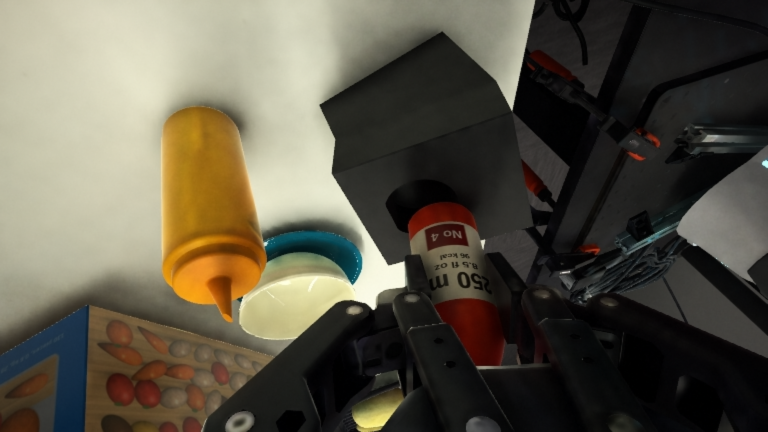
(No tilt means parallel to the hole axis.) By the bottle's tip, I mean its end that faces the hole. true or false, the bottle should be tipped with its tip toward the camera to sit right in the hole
false
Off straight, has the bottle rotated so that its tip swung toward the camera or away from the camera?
Toward the camera
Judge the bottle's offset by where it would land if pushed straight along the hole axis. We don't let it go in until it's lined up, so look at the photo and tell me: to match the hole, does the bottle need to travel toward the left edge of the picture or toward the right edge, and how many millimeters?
Toward the left edge, 8 mm
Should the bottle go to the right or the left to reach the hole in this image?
The left
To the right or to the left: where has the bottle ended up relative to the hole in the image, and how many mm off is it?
To the right, 8 mm
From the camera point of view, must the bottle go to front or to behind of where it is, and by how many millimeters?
To front, 8 mm
